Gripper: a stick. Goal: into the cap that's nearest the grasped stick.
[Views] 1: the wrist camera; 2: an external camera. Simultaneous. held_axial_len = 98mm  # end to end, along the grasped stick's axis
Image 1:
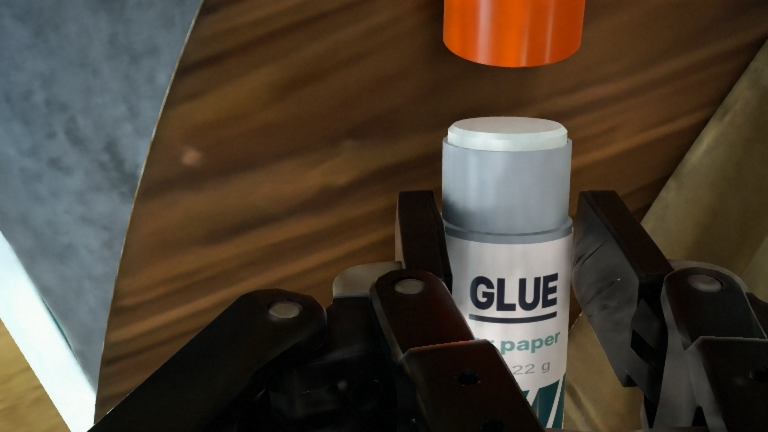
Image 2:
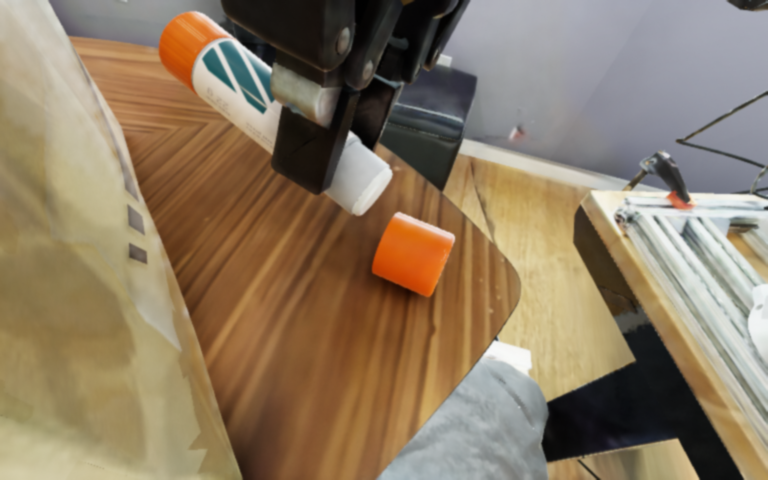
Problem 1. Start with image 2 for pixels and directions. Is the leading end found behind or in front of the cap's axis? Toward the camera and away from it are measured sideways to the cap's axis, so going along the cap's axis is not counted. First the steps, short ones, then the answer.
Image 2: leading end at [376, 195], cap at [386, 242]
Image 1: leading end at [507, 123], cap at [511, 40]
Let g be the gap along the axis, d the offset away from image 2's camera, and s the offset downward in image 2
s ≈ -16.4 mm
In image 2 it looks 10.8 mm out along the axis: 0.99 g - 0.17 d - 0.01 s = 10.8
In image 1 it looks 0.2 mm across the axis (right is positive): -0.95 d + 0.32 s = 0.2
Solving: g = 9.8 mm, d = -5.7 mm
Answer: in front

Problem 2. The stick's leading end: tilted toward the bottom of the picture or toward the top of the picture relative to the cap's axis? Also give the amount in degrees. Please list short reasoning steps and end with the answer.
Leading end at [376, 195]
50 mm back along its center line: [279, 118]
If it were straight, that would be at [270, 153]
The difference has a component of 34.1 px toward the top of the picture
At about 2.43 px/mm, that's 34.1 / 2.43 = 14.0 mm
Its rear end leans asin(14.0 / 50) = 16° that way, so its leading end points toward the bottom of the picture
Answer: down, 16 deg

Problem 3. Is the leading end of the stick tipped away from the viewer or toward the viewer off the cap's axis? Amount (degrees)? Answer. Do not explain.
away, 8 deg
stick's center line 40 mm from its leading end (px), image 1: [501, 320]
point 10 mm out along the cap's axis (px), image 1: [508, 86]
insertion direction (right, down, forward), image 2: [0.91, 0.38, -0.18]
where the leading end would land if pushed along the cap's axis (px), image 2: [399, 204]
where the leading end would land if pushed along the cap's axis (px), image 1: [510, 75]
